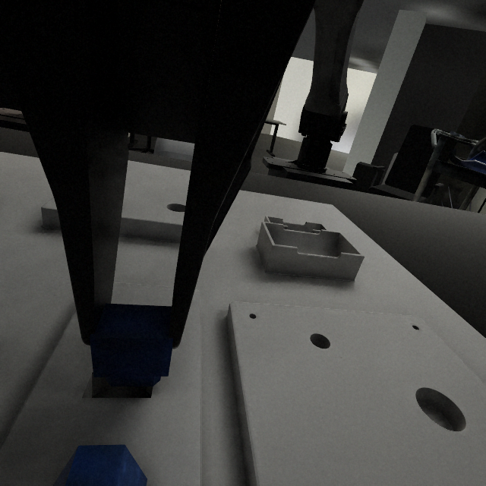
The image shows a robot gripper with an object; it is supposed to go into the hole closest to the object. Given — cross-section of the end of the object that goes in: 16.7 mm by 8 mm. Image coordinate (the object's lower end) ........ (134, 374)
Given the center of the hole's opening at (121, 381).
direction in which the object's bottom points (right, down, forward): [-0.21, 0.82, 0.53]

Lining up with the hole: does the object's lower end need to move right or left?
left

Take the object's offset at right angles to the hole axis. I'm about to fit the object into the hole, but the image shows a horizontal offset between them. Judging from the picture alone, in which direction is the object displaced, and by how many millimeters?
Right, 4 mm.
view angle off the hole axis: 38.1°
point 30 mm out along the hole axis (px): (124, 309)
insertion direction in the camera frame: [-0.20, 0.88, 0.43]

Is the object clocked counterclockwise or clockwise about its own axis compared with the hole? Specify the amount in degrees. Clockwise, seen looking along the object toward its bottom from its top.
counterclockwise, 0.7°
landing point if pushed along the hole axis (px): (134, 381)
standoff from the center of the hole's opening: 3 mm

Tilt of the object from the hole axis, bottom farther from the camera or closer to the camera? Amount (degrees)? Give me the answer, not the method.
farther, 6.4°

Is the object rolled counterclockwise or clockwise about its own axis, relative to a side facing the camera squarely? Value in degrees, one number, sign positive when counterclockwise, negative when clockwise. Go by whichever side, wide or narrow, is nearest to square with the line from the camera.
-7.9

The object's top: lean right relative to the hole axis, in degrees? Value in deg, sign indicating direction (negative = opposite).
-1.2

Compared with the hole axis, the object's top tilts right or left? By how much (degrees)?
left, 1.2°
